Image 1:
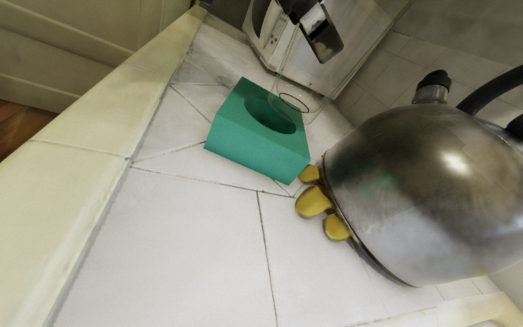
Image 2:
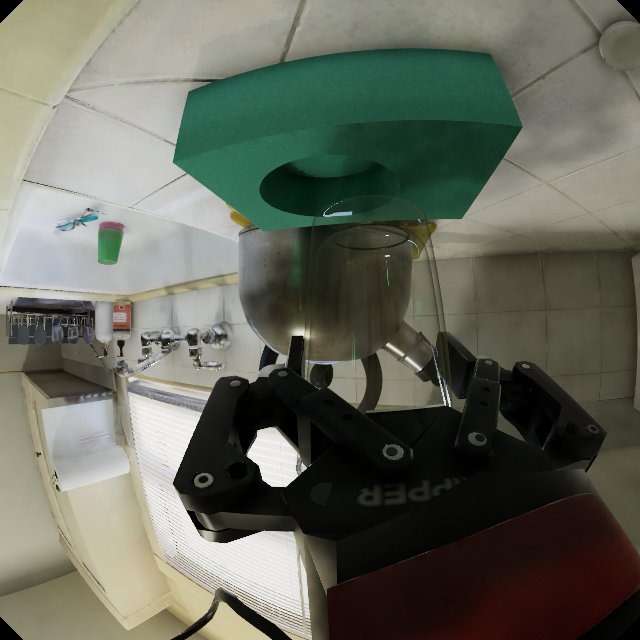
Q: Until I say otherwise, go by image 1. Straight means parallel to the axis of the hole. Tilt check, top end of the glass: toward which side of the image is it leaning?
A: Left

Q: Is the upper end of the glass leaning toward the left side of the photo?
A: Yes

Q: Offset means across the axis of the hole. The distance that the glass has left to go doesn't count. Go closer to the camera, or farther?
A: Closer.

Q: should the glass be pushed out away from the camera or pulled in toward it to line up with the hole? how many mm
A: pulled in toward the camera, 22.3 mm

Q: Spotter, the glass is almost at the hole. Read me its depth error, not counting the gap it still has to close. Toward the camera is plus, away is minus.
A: -22.3 mm

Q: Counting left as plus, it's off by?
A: -16.7 mm

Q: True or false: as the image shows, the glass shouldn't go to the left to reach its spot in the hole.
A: False
